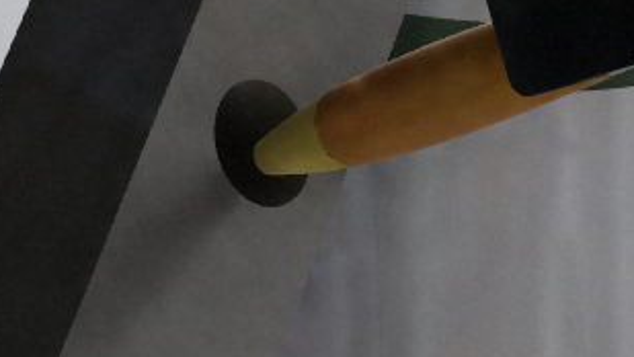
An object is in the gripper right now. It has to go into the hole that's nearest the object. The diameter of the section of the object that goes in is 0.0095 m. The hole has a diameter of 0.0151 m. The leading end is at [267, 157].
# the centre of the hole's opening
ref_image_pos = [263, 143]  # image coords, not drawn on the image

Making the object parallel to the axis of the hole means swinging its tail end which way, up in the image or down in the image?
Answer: down
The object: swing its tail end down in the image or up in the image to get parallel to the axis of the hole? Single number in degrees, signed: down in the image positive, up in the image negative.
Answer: 3
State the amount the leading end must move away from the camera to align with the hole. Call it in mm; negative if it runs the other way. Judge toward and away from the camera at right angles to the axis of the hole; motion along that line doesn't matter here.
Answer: 1.3
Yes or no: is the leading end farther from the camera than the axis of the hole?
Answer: no
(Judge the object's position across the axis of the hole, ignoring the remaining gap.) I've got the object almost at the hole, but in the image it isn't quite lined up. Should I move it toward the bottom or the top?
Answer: top
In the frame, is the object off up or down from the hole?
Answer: down
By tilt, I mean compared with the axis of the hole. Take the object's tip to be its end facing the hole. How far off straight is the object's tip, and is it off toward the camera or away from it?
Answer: 6°, away from the camera
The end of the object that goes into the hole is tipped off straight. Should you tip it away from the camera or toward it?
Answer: toward
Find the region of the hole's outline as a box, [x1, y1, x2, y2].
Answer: [214, 79, 310, 207]
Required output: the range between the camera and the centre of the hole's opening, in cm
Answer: 46.4 cm
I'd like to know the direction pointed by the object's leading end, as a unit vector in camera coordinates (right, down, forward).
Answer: [-0.59, 0.22, 0.78]
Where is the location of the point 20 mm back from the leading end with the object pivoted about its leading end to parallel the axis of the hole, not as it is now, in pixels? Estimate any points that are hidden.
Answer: [388, 122]
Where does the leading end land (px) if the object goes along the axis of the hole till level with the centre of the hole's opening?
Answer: [259, 159]
